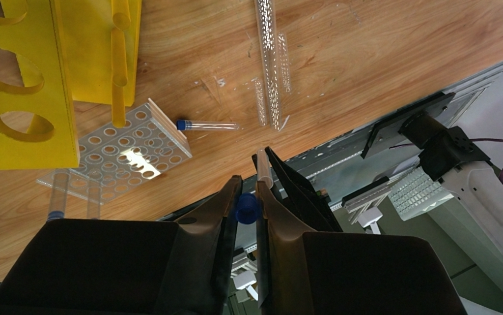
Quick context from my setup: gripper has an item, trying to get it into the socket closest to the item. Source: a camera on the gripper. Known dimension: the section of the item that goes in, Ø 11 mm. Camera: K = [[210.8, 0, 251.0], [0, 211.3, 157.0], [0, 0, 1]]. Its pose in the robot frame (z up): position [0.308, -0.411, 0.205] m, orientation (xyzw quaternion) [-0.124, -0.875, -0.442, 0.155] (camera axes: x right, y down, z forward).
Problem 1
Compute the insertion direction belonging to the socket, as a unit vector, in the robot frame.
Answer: [-0.29, 0.55, -0.78]

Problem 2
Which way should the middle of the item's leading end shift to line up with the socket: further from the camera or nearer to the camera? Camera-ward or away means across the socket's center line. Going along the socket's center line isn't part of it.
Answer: Further

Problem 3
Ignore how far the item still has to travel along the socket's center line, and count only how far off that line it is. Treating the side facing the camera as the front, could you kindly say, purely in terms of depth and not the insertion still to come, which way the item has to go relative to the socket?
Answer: Toward the back
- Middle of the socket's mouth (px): (265, 183)

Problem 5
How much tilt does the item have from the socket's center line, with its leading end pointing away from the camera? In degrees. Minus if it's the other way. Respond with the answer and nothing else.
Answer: -2
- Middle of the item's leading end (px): (247, 198)
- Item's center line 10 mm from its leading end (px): (247, 208)

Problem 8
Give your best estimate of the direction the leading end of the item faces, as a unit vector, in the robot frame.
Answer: [-0.31, 0.52, -0.79]
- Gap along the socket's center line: 30.3 mm

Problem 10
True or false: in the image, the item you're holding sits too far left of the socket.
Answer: True

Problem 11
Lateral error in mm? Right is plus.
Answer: -12.5 mm

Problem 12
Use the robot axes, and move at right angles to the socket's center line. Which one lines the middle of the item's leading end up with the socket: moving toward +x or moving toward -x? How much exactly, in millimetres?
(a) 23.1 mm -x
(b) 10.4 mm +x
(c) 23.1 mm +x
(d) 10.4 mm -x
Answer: d

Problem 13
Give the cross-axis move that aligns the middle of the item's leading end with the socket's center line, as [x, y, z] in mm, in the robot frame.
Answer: [-10.4, 4.9, 7.3]
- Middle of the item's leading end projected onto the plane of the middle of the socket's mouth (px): (248, 177)
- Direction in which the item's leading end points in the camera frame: [0.02, -0.39, 0.92]
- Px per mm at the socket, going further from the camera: 1.2
